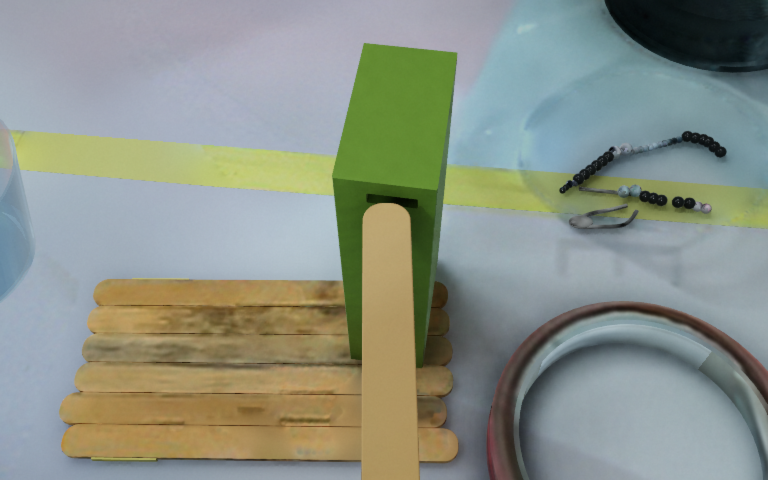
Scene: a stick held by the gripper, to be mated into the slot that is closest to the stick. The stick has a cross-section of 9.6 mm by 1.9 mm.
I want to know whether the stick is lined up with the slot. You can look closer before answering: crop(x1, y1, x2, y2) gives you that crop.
crop(280, 150, 530, 400)
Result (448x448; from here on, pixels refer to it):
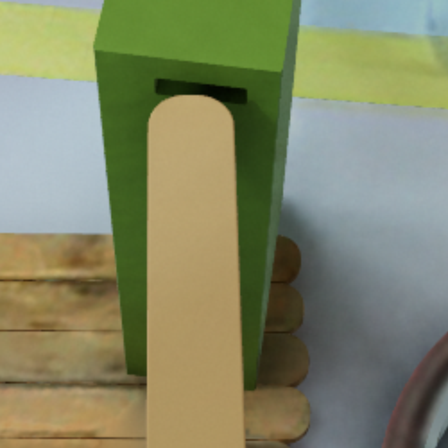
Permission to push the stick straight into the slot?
No. Tilt the stick's rear end 9° to the left, pivoting on its leading end. Shift the stick 0.001 m to the right and 0.004 m away from the viewer. Then slide it straight in.
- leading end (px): [190, 99]
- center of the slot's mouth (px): [200, 91]
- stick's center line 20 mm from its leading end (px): [192, 253]
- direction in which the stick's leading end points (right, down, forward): [-0.01, -0.84, 0.55]
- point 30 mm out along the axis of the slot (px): [158, 318]
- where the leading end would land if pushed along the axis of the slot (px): [196, 69]
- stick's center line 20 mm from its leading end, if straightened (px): [162, 251]
